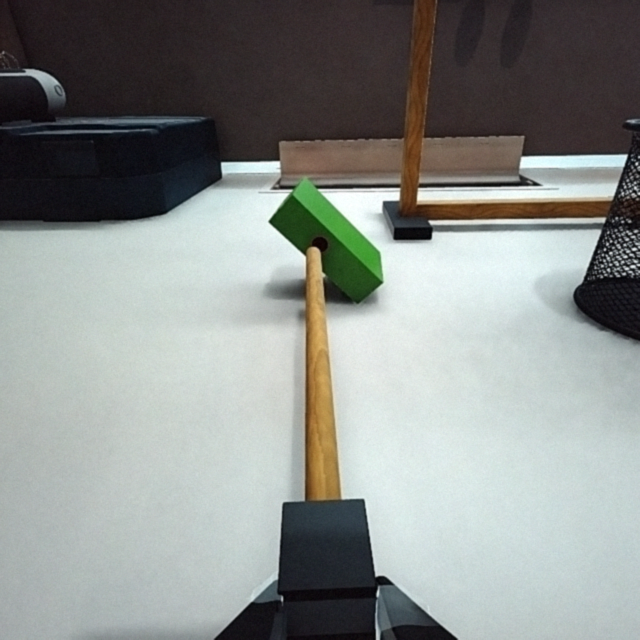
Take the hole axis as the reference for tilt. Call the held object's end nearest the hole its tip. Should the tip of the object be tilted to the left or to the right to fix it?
The tip should be tilted to the right.

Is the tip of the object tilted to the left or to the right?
The tip is tilted to the left.

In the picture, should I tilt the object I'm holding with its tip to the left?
No

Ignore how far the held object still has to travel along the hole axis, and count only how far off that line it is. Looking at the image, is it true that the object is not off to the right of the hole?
Yes
